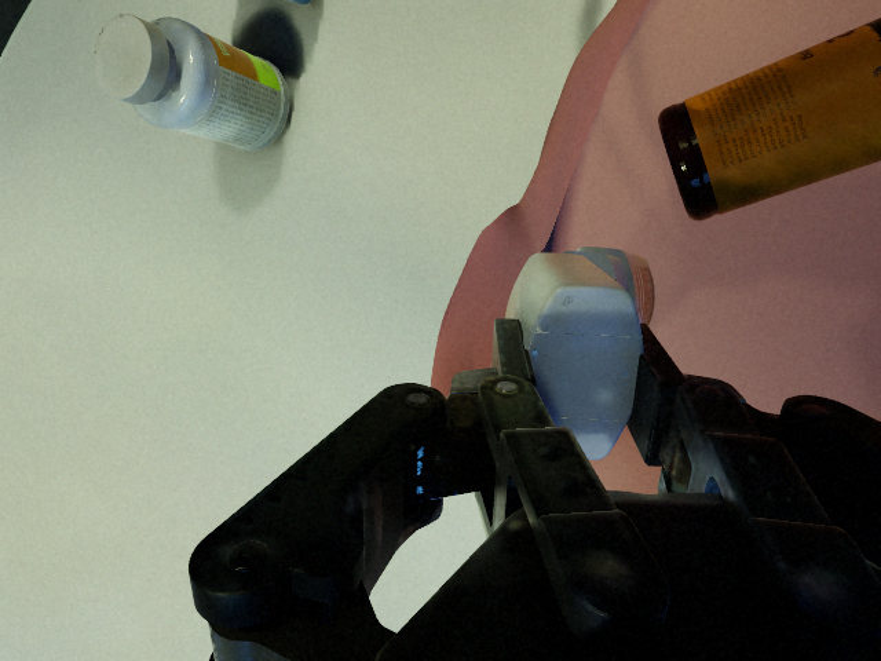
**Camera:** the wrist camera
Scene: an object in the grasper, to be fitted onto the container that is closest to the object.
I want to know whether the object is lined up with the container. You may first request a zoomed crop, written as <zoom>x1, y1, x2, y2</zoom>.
<zoom>400, 190, 680, 470</zoom>
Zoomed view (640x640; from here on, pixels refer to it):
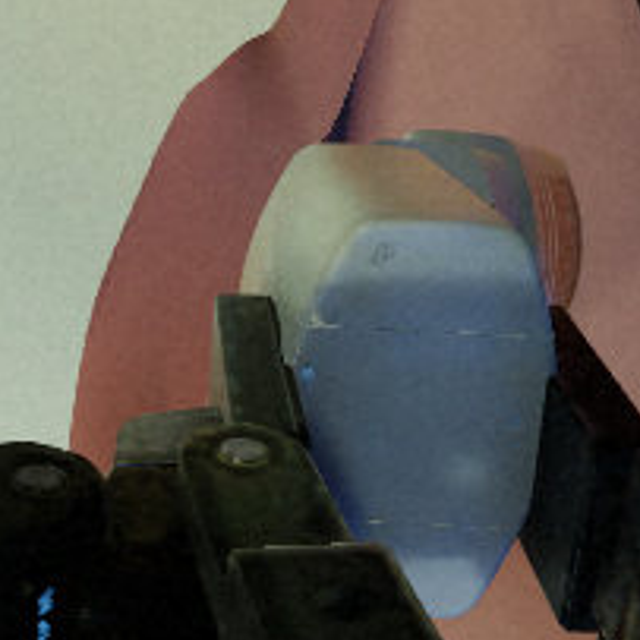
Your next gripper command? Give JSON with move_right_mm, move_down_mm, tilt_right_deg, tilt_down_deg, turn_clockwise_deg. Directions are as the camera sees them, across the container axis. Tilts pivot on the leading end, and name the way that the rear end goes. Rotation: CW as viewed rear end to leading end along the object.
{"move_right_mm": 5.3, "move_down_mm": -3.2, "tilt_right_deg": -24, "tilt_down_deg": -13, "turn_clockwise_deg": 0}
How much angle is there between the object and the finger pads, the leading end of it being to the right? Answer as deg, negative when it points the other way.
-1
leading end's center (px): (345, 308)
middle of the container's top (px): (404, 281)
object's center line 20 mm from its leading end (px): (372, 356)
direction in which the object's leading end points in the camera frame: [0.00, -0.31, 0.95]
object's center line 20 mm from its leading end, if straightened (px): (304, 319)
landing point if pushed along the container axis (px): (367, 302)
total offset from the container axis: 0.6 cm
